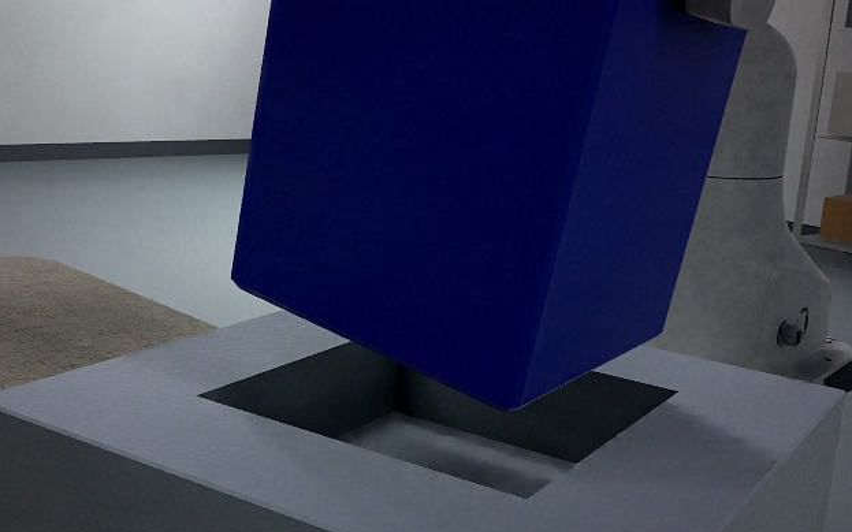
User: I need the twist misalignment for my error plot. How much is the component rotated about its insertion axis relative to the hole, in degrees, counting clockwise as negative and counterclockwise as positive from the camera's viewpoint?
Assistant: -2°
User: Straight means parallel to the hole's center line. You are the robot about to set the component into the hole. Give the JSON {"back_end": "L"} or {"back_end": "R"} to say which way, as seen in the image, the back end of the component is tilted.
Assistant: {"back_end": "R"}
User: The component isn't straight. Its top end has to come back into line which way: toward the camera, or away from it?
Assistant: away
